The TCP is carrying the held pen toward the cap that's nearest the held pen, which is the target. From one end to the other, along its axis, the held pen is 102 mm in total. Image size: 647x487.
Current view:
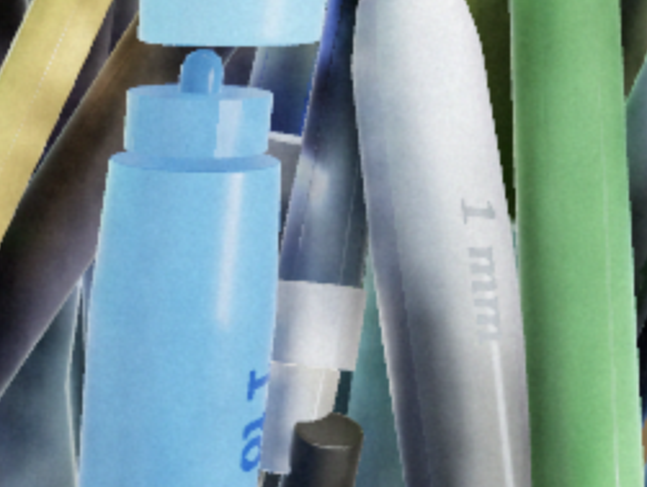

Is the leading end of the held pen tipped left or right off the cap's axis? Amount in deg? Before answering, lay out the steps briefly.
Leading end at (203, 49)
30 mm back along its center line: (176, 370)
If it were straight, that would be at (178, 371)
The difference has a component of 1.5 px left
At about 10.52 px/mm, that's 1.5 / 10.52 = 0.1 mm
Its back end leans asin(0.1 / 30) = 0° that way
So: 0°
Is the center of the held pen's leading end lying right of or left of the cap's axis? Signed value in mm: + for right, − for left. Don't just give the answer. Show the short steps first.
Leading end at (203, 49), cap at (228, 39)
Gap along the axis ≈ 0.8 mm
Pushed straight in, it lands at (204, 40)
Its miss has a component of 24.0 px left
Scale that way ≈ 11.44 px/mm
Offset = 24.0 / 11.44 = 2.1 mm
So: -2.1
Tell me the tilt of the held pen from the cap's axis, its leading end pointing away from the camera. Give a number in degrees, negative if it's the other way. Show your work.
Leading end at (203, 49)
30 mm back along its center line: (176, 370)
If it were straight, that would be at (178, 371)
The difference has a component of 0.8 px away from the camera
At about 2.69 px/mm, that's 0.8 / 2.69 = 0.3 mm
Its back end leans asin(0.3 / 30) = 1° that way, so its leading end points toward the camera
So: -1
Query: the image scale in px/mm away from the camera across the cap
0.8
